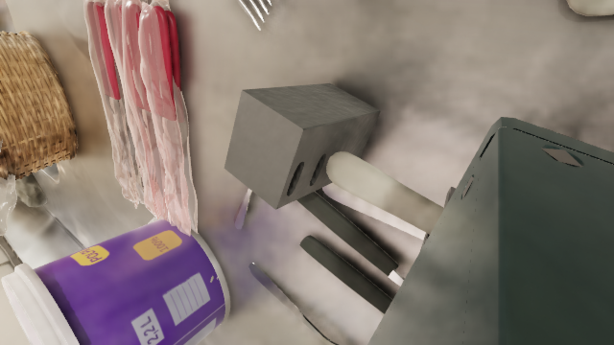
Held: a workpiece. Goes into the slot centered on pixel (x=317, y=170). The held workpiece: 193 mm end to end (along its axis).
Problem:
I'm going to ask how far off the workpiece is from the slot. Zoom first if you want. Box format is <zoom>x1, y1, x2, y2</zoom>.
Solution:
<zoom>260, 90, 470, 300</zoom>
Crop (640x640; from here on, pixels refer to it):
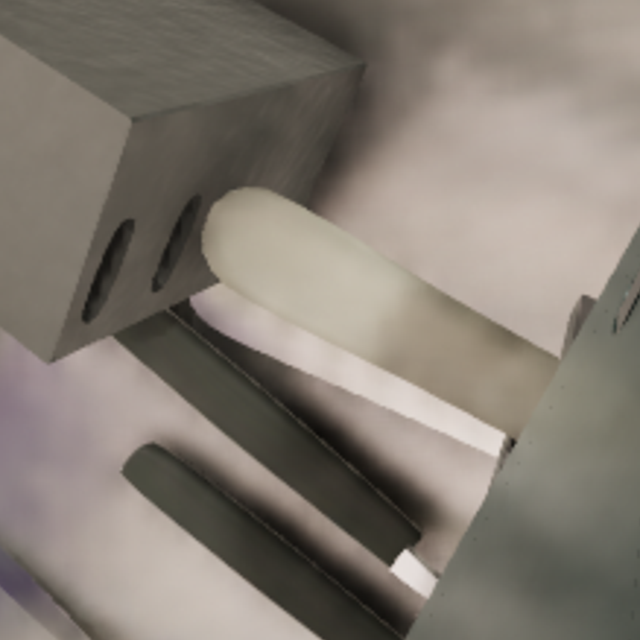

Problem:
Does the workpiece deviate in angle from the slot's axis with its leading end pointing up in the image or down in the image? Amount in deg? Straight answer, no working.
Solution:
Down, 4°

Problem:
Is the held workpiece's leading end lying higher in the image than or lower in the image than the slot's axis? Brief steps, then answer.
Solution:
Leading end at (207,217), slot at (176,244)
Gap along the axis ≈ 3.0 mm
Pushed straight in, it lands at (194,208)
Its miss has a component of 40.1 px up in the image
Scale that way ≈ 5.81 px/mm
Offset = 40.1 / 5.81 = 6.9 mm
=> Higher

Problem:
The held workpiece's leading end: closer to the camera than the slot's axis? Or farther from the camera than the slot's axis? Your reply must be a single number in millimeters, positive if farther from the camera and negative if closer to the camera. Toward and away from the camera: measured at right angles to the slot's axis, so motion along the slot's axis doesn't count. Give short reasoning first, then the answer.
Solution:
Leading end at (207,217), slot at (176,244)
Gap along the axis ≈ 3.0 mm
Pushed straight in, it lands at (194,208)
Its miss has a component of 5.0 px closer to the camera
Scale that way ≈ 2.31 px/mm
Offset = 5.0 / 2.31 = 2.2 mm
=> -2.2

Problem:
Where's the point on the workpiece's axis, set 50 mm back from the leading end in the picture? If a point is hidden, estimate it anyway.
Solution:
(477,367)

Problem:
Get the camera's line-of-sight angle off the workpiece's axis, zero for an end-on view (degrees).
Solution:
69°

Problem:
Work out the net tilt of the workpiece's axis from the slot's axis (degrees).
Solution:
5°
